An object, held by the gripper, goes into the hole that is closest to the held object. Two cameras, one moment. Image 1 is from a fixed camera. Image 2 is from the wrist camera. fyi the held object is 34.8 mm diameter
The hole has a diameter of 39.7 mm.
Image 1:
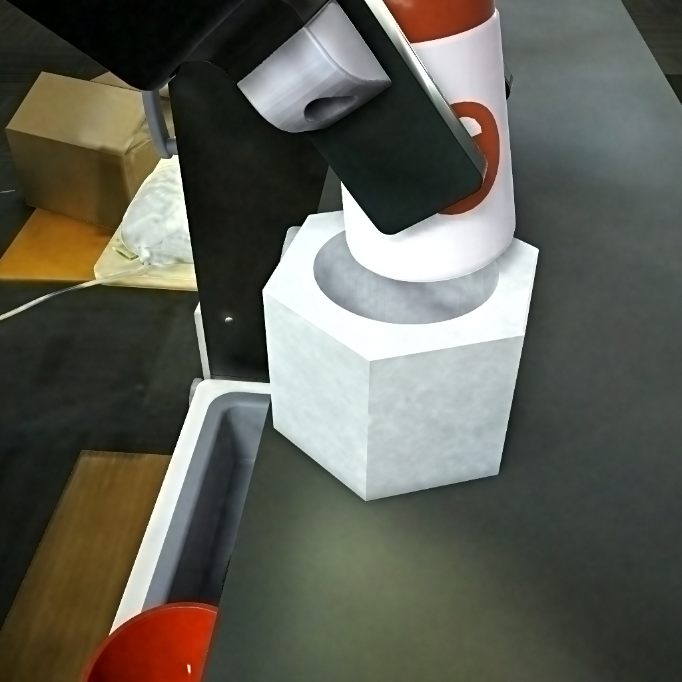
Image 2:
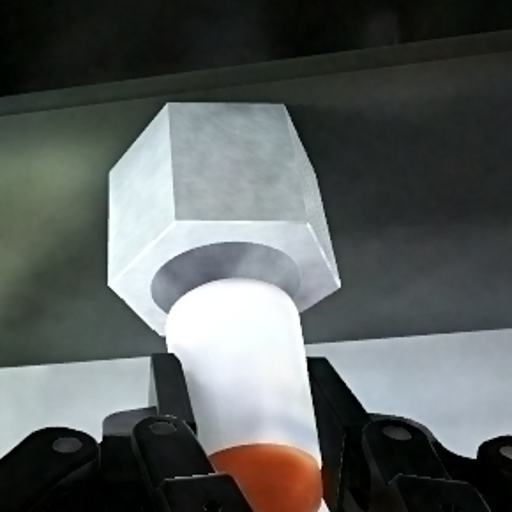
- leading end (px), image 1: (430, 241)
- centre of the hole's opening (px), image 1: (405, 267)
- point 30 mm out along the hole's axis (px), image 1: (413, 136)
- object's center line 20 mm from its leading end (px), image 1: (423, 153)
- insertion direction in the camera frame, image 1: [0.00, 0.77, 0.64]
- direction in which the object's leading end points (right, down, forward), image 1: [0.14, 0.79, 0.60]
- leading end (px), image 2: (229, 316)
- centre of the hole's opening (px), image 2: (224, 287)
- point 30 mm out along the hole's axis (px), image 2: (236, 390)
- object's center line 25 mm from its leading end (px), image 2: (241, 396)
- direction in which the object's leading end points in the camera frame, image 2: [0.00, -0.74, 0.68]
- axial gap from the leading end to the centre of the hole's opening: 6.3 mm
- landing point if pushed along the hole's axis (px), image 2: (227, 297)
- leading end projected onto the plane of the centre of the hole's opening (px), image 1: (428, 266)
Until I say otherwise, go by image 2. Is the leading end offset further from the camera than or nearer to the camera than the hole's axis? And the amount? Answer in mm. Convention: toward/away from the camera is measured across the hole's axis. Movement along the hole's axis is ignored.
5.0 mm further
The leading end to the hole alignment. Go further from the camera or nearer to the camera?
nearer
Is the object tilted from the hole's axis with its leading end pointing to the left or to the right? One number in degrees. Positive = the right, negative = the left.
-1.6
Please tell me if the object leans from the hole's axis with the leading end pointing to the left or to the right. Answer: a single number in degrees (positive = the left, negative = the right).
+1.6
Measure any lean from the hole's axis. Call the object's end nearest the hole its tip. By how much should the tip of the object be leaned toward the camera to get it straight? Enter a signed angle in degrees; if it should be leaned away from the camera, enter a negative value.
8.0°
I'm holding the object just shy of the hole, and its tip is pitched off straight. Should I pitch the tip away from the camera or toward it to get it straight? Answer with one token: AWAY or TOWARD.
TOWARD
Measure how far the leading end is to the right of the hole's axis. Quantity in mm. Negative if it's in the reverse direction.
+0.4
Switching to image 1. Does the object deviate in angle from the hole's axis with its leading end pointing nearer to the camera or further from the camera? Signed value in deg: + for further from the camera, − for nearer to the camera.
-1.3
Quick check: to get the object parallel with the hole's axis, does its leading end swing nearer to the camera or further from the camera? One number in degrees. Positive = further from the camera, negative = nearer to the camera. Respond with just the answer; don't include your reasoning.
+1.3
